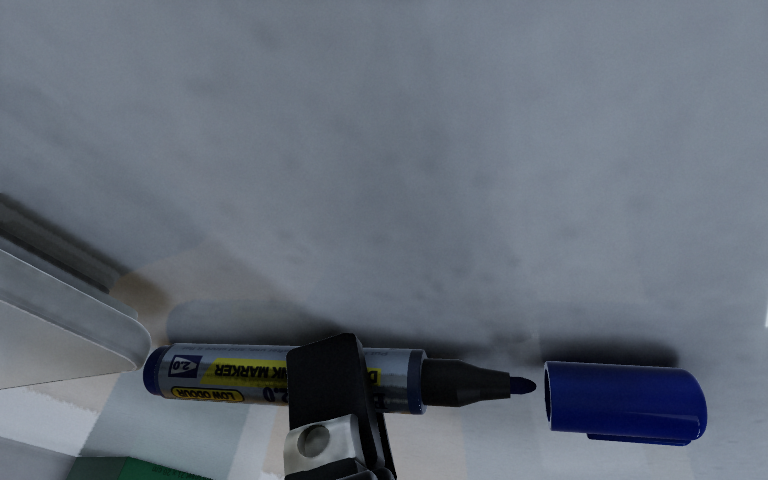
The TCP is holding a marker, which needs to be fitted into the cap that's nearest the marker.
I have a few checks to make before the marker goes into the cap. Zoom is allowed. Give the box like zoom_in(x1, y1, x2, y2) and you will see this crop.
zoom_in(460, 320, 590, 450)
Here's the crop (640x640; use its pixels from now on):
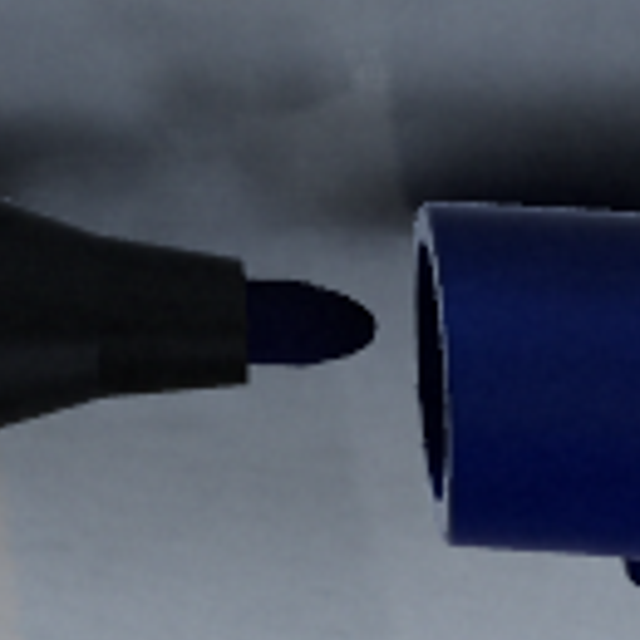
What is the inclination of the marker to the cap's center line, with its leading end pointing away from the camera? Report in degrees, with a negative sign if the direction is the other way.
-1
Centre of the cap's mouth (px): (430, 369)
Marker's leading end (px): (377, 326)
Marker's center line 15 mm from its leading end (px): (100, 314)
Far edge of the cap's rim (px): (418, 367)
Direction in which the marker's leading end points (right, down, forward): [0.97, -0.04, -0.25]
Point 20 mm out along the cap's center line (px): (59, 346)
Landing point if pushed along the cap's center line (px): (428, 329)
